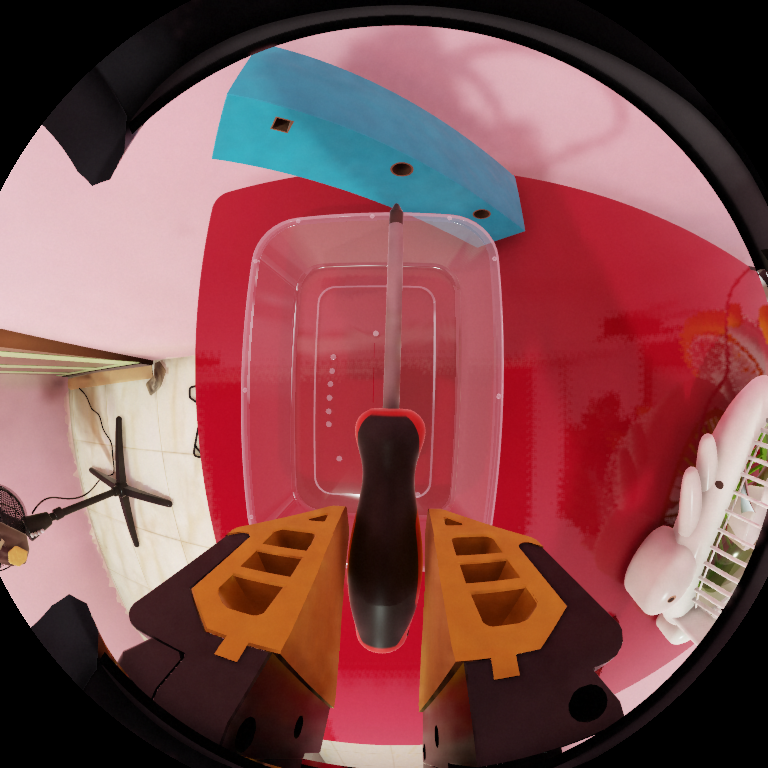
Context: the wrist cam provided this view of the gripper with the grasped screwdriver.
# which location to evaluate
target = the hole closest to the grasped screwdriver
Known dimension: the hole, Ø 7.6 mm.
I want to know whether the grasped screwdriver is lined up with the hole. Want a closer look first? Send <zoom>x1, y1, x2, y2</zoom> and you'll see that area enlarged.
<zoom>310, 130, 500, 320</zoom>
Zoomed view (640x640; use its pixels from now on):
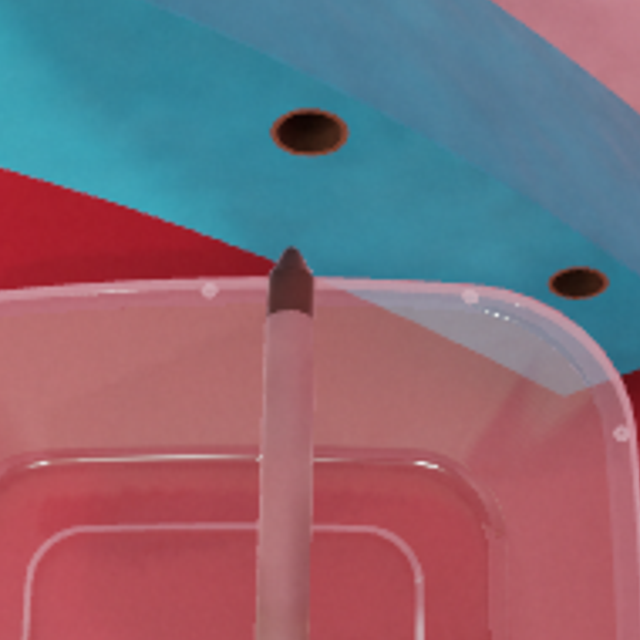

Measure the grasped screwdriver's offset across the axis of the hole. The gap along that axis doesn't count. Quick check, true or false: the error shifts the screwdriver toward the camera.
True

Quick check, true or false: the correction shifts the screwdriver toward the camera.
False

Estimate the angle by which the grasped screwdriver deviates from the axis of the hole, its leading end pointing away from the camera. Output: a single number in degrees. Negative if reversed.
1

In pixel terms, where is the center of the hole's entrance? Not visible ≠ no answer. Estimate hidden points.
[309, 133]

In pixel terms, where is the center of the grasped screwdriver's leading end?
[291, 249]

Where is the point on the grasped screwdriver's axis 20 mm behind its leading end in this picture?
[287, 417]

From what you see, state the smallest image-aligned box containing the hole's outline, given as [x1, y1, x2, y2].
[277, 112, 342, 152]

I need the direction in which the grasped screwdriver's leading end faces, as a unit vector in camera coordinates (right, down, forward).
[0.03, -1.00, 0.02]

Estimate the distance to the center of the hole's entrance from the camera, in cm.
12.6 cm

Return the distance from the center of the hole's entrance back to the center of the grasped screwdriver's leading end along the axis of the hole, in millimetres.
23

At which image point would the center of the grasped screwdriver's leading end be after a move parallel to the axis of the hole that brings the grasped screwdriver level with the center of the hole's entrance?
[293, 96]
